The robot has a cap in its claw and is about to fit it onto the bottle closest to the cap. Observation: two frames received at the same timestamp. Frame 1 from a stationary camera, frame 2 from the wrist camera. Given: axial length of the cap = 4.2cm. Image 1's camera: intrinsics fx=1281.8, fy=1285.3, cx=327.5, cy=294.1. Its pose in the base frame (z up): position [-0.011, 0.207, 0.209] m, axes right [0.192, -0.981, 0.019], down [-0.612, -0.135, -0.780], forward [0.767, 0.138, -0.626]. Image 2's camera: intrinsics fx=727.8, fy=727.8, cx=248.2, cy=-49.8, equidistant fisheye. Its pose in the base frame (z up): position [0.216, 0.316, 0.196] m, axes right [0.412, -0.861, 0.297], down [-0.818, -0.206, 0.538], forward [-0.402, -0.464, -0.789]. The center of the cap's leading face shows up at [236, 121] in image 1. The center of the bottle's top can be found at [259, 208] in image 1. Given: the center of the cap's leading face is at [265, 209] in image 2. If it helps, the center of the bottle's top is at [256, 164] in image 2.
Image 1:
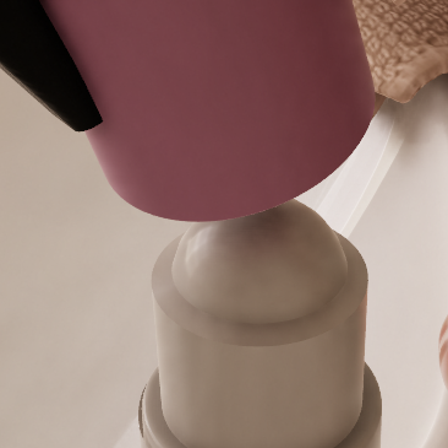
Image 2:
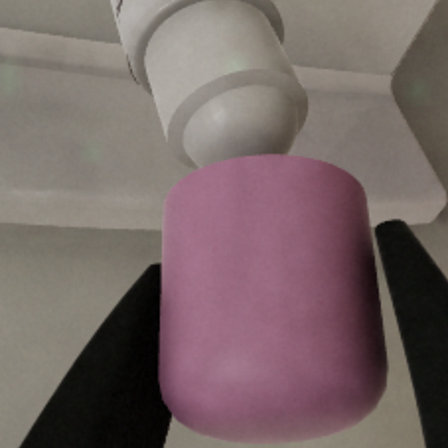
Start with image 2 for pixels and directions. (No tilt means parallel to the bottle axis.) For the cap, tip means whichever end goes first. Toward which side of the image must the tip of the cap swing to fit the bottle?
Left
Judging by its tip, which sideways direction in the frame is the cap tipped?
Right
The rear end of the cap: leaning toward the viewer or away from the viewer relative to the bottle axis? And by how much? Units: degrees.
away, 1.6°
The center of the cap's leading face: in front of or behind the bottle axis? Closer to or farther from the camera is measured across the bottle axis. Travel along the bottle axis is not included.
in front
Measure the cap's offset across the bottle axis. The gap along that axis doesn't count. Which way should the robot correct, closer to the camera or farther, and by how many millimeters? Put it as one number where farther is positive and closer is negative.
+2.9 mm
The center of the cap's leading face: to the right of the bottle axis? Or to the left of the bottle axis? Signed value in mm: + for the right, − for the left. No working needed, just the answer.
-1.6
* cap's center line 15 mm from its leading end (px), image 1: [203, 27]
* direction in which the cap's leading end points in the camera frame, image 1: [0.22, 0.65, 0.72]
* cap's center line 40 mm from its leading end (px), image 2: [276, 423]
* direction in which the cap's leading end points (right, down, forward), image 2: [-0.03, -0.64, 0.77]
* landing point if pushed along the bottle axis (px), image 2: [245, 159]
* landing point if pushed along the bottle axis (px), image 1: [239, 200]
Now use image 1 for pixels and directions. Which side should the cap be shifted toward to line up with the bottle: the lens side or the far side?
the lens side
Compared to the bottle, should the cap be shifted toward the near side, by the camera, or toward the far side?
Toward the near side, 2.0 mm.
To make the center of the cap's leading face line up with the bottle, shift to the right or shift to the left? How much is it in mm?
right, 2.7 mm
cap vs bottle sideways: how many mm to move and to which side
2.7 mm, right
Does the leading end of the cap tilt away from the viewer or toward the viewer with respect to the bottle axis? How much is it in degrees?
away, 8.4°
